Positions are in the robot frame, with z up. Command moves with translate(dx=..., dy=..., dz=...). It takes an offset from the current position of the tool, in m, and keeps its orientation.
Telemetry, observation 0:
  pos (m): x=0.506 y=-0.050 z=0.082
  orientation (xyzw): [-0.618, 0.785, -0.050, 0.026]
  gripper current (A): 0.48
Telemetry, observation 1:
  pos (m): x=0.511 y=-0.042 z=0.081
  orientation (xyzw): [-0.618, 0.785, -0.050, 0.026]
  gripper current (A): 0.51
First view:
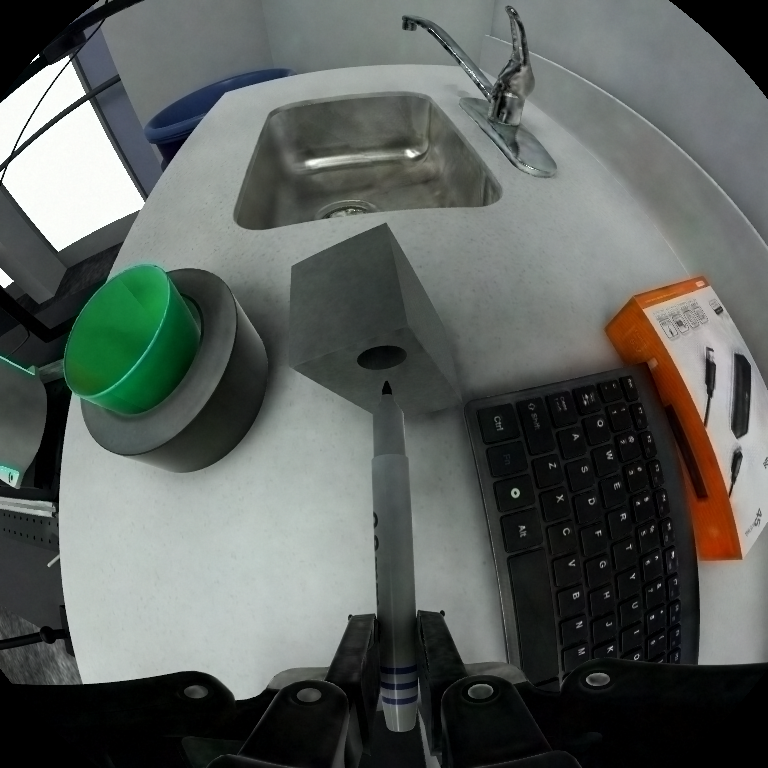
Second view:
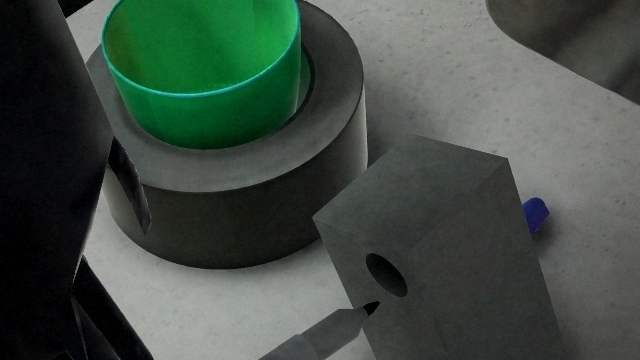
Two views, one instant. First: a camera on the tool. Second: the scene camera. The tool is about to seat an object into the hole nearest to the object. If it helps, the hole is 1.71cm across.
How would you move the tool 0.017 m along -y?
translate(dx=0.000, dy=-0.017, dz=0.000)
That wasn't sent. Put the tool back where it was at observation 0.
translate(dx=-0.005, dy=-0.008, dz=0.001)
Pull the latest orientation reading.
[-0.618, 0.785, -0.050, 0.026]
